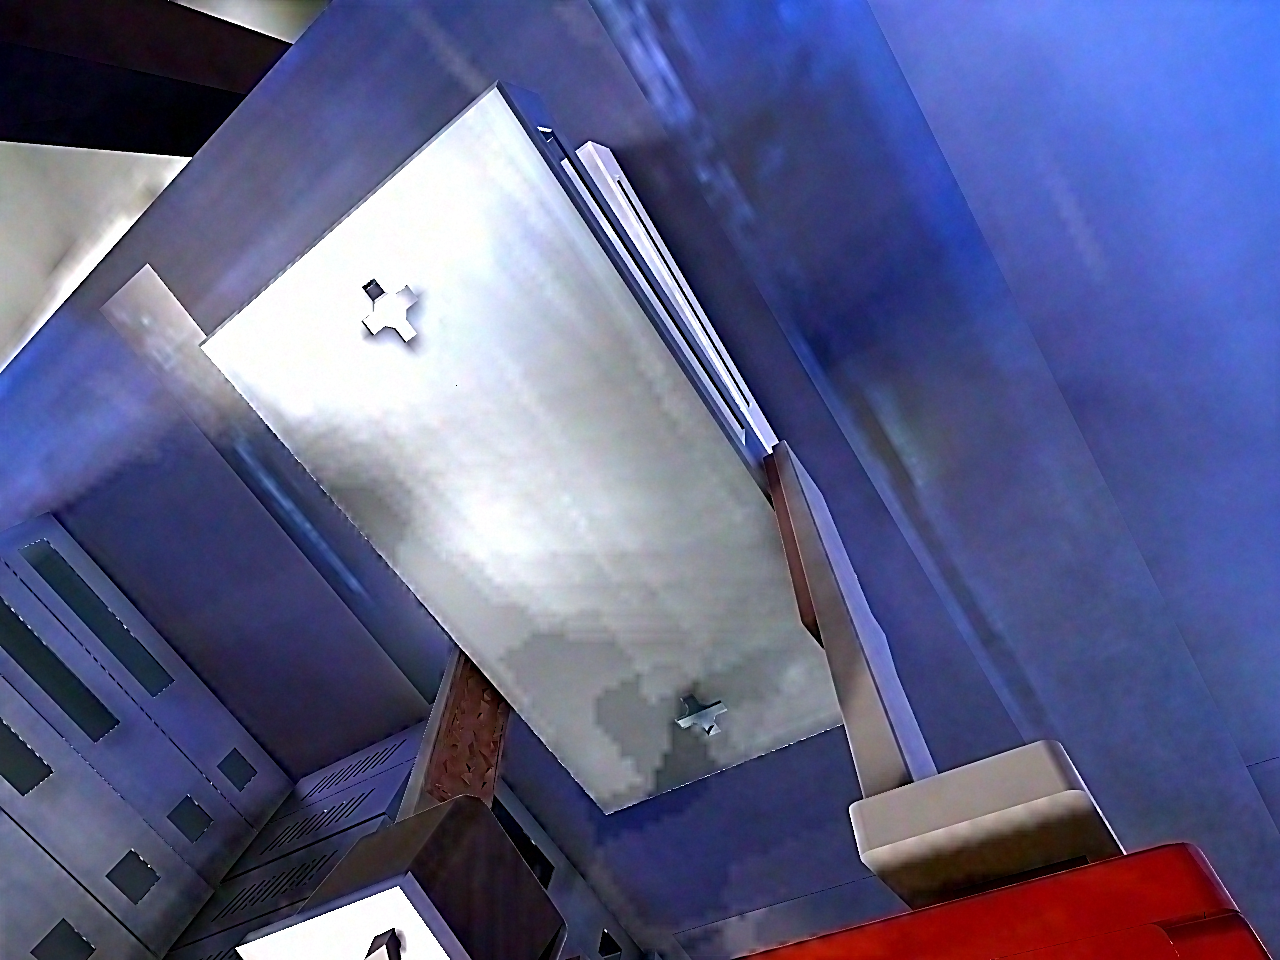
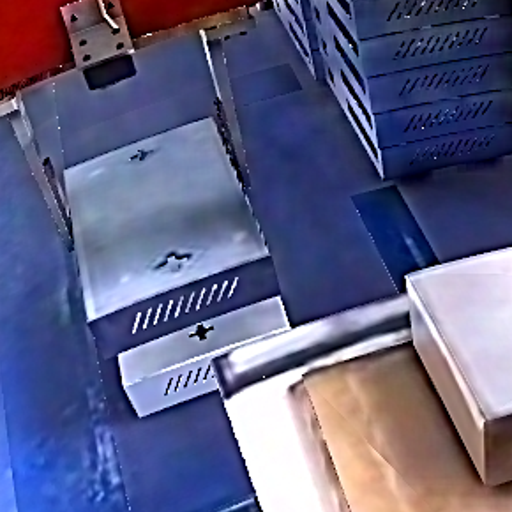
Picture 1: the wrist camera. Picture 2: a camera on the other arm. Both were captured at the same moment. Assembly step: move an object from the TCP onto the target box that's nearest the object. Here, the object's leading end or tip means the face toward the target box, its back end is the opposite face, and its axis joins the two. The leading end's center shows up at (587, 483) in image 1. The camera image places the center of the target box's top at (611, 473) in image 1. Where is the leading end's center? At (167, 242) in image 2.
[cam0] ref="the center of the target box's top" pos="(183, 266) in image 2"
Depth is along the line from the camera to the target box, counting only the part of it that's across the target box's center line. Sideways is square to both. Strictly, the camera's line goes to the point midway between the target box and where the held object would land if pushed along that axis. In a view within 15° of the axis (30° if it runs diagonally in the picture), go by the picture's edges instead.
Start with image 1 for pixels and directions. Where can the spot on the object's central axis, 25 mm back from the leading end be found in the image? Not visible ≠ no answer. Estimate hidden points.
(566, 525)

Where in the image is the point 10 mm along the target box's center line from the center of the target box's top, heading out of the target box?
(605, 485)

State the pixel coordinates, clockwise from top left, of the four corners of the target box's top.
(341, 322), (588, 138), (869, 619), (627, 718)

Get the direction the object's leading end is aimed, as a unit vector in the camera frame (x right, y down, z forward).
[0.14, -0.40, 0.90]

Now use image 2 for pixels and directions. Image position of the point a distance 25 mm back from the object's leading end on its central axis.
(155, 208)

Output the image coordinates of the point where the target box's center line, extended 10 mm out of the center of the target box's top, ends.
(178, 254)

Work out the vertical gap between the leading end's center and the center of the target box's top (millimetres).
26 mm

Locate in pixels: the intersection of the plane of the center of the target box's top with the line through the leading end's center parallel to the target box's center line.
(180, 274)

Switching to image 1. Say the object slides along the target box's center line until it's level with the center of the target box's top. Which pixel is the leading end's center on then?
(606, 451)

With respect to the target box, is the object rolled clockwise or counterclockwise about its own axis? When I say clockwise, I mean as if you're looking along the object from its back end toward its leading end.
Counterclockwise

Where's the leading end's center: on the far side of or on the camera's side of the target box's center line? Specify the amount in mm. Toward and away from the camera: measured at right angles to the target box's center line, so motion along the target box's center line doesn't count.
Camera's side, 6 mm

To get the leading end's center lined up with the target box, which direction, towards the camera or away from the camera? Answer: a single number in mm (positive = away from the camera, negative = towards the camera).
6

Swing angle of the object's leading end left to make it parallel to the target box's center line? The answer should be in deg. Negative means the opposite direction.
-2

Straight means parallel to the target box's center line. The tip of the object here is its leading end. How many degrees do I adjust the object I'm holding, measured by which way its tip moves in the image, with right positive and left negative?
2°

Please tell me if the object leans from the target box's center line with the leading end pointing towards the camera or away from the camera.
Towards

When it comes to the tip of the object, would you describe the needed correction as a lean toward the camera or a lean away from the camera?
Away

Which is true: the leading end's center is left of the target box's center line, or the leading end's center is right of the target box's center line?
Left

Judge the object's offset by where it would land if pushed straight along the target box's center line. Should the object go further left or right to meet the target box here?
right

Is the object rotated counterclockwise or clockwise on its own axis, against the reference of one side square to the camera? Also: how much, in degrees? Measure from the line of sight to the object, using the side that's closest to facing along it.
Clockwise, 29°

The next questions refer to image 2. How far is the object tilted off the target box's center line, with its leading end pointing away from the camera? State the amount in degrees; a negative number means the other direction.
-2

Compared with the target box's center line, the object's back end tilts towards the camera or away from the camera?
Away
